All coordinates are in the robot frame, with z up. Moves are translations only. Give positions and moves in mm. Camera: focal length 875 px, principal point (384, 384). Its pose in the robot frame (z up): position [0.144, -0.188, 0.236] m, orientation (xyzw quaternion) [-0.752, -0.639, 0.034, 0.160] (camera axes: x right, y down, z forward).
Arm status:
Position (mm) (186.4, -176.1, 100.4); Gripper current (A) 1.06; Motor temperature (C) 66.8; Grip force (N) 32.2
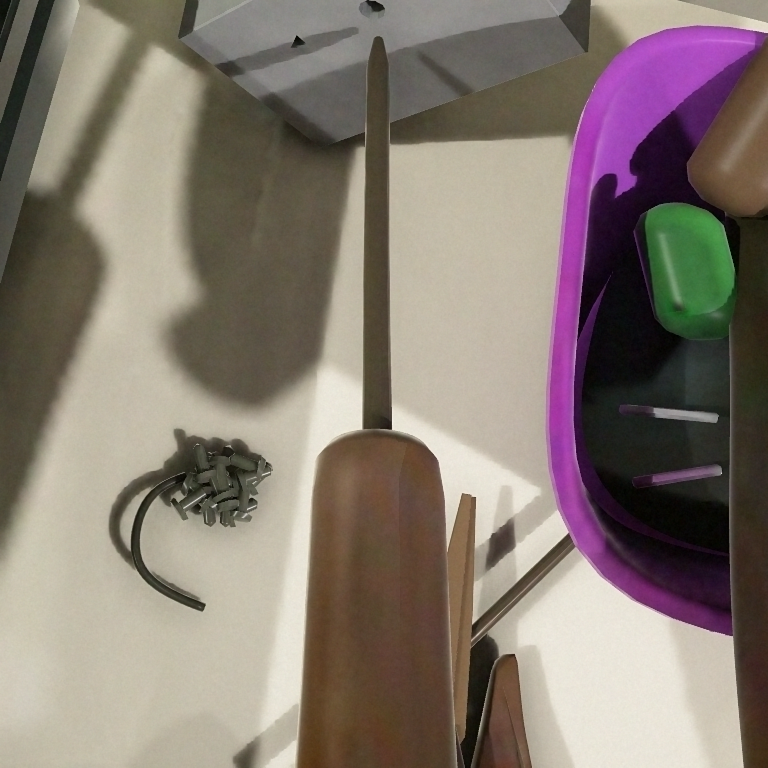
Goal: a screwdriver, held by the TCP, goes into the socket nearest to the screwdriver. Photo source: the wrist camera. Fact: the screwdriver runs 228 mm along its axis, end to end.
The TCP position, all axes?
(186.4, -176.1, 100.4)

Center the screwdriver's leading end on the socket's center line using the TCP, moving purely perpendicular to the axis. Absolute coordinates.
(185.6, -178.6, 103.0)
